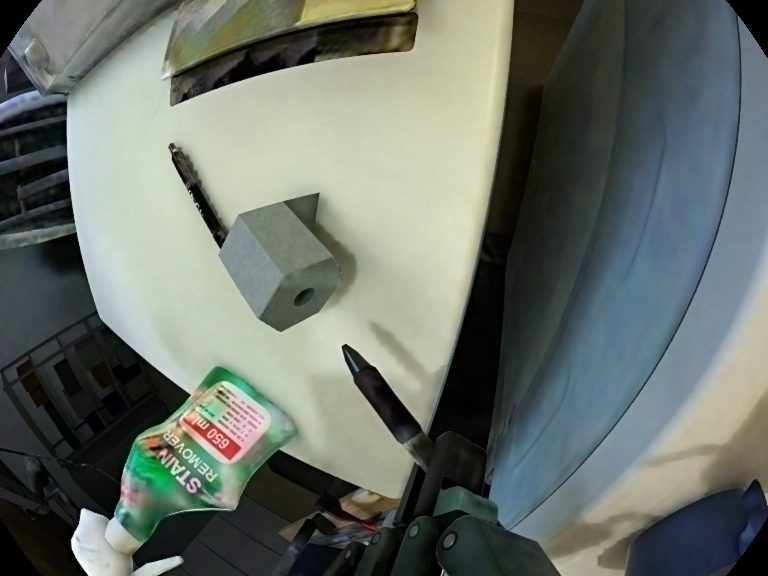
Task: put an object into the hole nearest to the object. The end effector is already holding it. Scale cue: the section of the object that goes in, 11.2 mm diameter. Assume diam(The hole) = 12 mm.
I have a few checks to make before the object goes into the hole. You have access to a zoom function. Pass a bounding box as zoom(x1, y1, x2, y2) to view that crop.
zoom(240, 270, 400, 430)
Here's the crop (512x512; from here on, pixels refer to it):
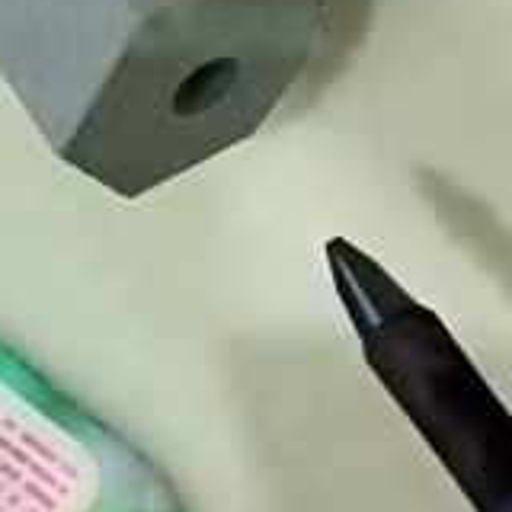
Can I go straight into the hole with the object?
Not yet. Tilt the object's rear end 5° right and 4° away from the camera, pivoting on its leading end. Then push it straight in.
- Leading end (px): [332, 241]
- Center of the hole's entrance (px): [205, 87]
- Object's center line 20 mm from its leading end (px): [416, 360]
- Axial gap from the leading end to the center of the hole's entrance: 30.2 mm
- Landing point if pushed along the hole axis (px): [205, 87]
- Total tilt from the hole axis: 7°
